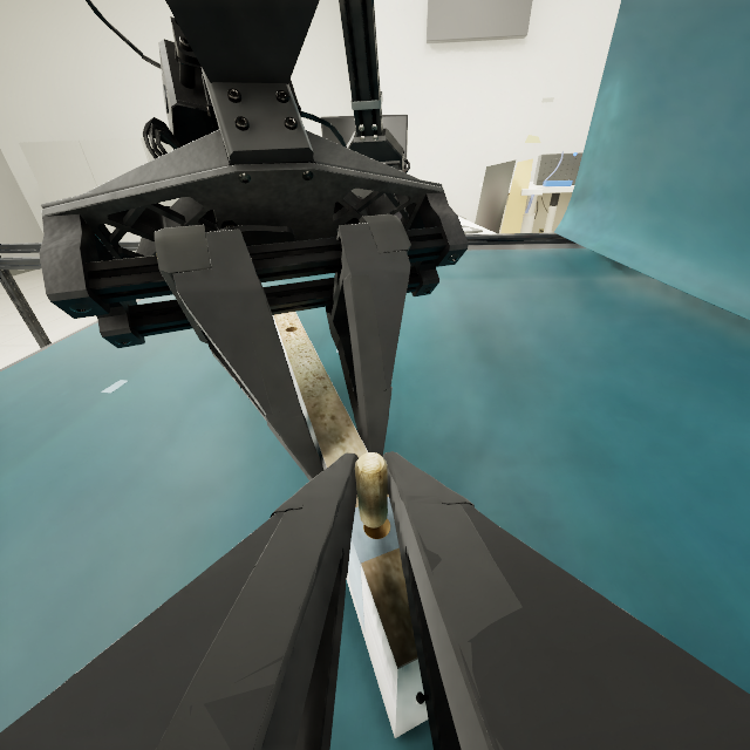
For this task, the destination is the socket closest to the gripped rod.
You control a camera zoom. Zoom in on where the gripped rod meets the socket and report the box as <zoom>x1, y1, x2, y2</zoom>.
<zoom>320, 440, 450, 570</zoom>
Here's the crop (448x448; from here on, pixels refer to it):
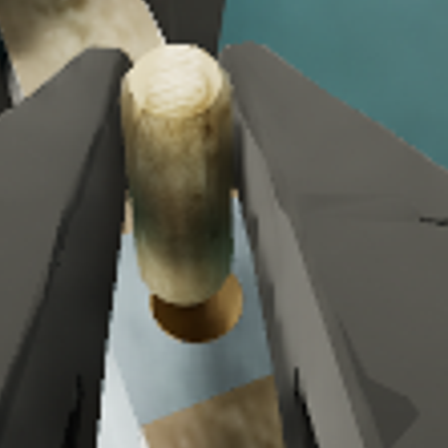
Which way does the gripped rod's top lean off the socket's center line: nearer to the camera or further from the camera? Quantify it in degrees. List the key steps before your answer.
Leading end at [185, 267]
20 mm back along its center line: [177, 121]
If it were straight, that would be at [177, 97]
The difference has a component of 22.9 px nearer to the camera
At about 10.41 px/mm, that's 22.9 / 10.41 = 2.2 mm
Its top leans asin(2.2 / 20) = 6° that way, so its leading end points further from the camera
Answer: nearer, 6 deg
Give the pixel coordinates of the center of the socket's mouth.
[196, 299]
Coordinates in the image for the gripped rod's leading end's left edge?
[137, 270]
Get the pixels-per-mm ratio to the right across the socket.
11.7
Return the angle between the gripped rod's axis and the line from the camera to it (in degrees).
29 deg
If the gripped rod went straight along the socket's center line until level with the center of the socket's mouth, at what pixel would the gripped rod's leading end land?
[187, 303]
